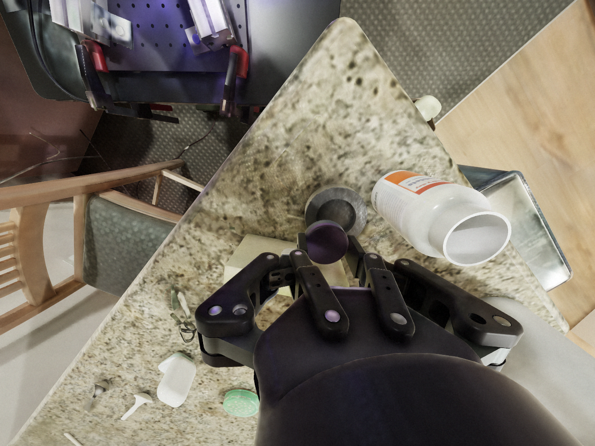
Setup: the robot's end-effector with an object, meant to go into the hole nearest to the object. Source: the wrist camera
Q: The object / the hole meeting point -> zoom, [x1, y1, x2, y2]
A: [250, 170, 370, 290]
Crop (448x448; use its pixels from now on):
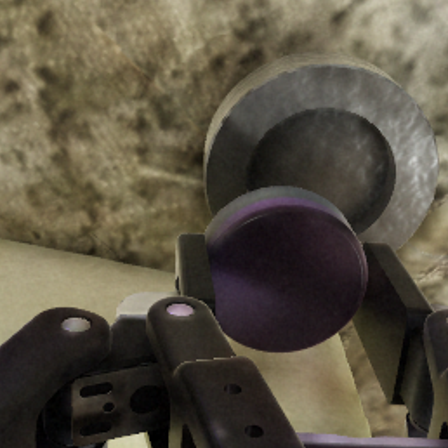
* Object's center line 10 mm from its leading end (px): [282, 277]
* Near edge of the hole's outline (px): [301, 111]
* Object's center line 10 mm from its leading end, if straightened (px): [279, 278]
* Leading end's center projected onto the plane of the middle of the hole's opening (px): [268, 216]
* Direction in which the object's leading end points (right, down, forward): [-0.03, -0.38, 0.93]
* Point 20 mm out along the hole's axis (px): [332, 209]
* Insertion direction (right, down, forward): [0.04, -0.39, 0.92]
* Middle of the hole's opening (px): [320, 180]
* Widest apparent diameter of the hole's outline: 152 px
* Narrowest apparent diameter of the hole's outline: 136 px

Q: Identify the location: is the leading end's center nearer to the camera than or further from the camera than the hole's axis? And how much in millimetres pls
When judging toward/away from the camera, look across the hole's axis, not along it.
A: Further, 6.5 mm

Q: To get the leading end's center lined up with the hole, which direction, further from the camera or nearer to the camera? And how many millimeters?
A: Nearer, 6.5 mm

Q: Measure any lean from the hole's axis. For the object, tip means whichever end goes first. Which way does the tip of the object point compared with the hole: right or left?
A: Left

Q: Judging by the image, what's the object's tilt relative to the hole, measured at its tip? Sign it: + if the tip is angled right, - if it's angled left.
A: -4°
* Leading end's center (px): [276, 258]
